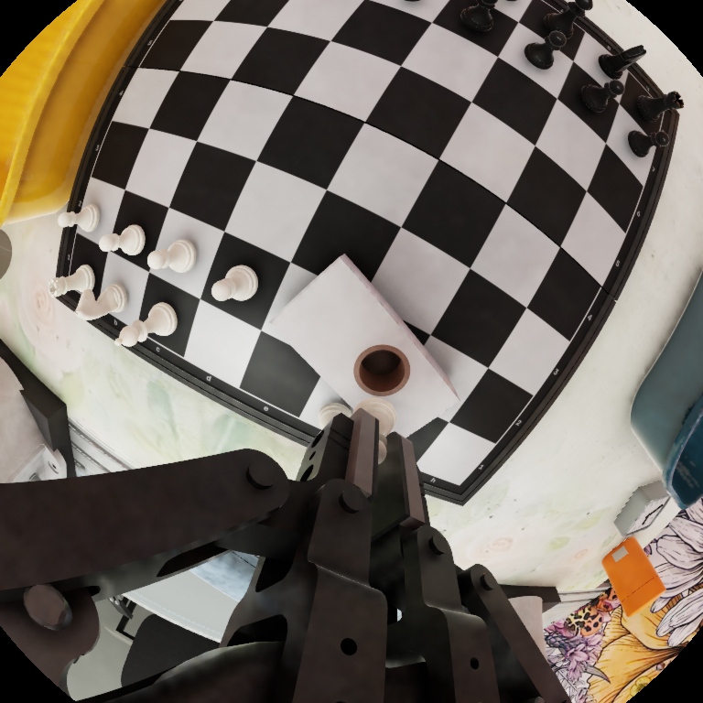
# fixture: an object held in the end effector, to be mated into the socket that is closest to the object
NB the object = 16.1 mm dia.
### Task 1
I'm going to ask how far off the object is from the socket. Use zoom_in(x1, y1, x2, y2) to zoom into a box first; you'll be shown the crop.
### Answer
zoom_in(320, 320, 460, 460)
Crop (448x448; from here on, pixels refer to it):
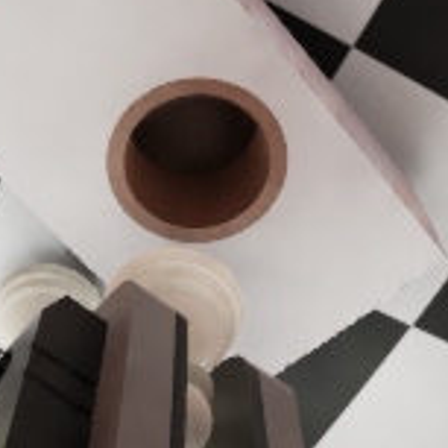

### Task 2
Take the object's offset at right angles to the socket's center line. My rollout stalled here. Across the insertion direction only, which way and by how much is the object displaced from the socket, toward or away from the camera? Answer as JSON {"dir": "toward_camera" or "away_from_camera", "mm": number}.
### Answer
{"dir": "away_from_camera", "mm": 12}

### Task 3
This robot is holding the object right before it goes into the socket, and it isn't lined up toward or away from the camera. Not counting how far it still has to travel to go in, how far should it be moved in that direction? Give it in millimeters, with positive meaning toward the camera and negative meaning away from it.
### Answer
+12 mm
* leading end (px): (172, 304)
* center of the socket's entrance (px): (197, 163)
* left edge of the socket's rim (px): (123, 167)
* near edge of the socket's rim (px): (193, 94)
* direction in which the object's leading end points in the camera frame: [0.08, -0.35, 0.93]
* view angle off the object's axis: 32.4°

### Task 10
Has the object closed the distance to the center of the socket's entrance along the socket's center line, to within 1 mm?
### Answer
no
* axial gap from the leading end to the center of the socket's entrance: 14 mm
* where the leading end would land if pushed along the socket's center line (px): (171, 246)
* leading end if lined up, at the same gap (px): (201, 214)
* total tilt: 1.3°
